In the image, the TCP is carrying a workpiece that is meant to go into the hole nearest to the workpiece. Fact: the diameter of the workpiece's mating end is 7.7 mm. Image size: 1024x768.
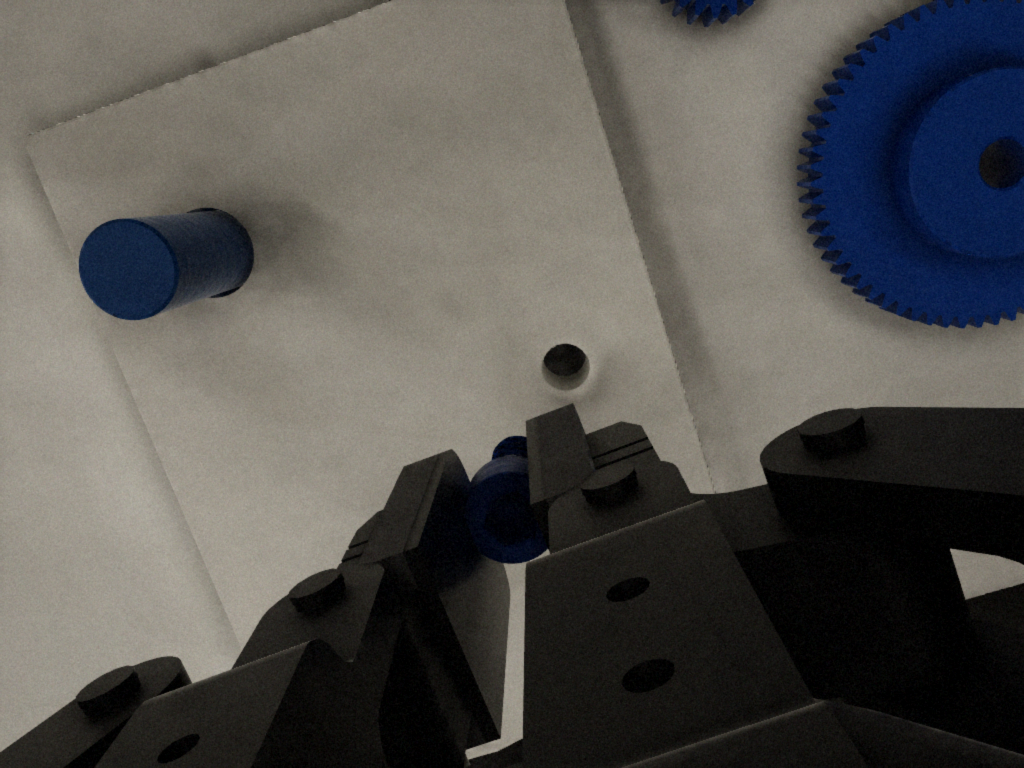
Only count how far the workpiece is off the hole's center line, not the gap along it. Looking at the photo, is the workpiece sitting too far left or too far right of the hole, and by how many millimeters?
Too far left, 8.2 mm

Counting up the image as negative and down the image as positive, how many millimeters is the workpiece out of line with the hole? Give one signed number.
+6.1 mm

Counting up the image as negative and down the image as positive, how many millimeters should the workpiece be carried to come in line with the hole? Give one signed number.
-6.1 mm

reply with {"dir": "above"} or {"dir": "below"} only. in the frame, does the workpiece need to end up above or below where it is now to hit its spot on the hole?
{"dir": "above"}
